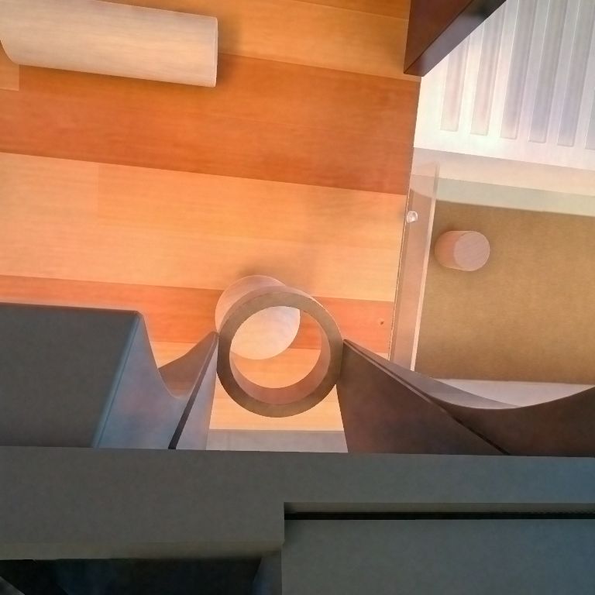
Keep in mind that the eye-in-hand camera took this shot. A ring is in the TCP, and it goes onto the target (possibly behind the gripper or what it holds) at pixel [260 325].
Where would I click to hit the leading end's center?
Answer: (276, 344)
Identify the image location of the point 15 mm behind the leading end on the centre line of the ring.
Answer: (280, 355)
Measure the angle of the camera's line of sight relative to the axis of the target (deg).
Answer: 12.5 deg
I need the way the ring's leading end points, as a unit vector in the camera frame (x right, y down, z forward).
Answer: [-0.13, -0.15, 0.98]
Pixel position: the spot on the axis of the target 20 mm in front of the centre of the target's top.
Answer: (263, 336)
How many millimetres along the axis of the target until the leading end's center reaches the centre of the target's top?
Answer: Can't tell exactly from nearly end-on: roughly 32 to 54 mm. A look from the side would help.
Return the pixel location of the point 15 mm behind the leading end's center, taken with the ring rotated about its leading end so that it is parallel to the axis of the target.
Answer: (280, 355)
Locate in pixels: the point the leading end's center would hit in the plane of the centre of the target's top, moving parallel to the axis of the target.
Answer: (266, 319)
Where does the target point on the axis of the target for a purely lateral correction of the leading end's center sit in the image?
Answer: (268, 351)
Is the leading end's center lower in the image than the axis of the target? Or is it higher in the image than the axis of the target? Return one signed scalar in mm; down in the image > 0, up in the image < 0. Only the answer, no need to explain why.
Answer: -3
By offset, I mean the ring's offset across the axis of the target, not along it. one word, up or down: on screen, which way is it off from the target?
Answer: up
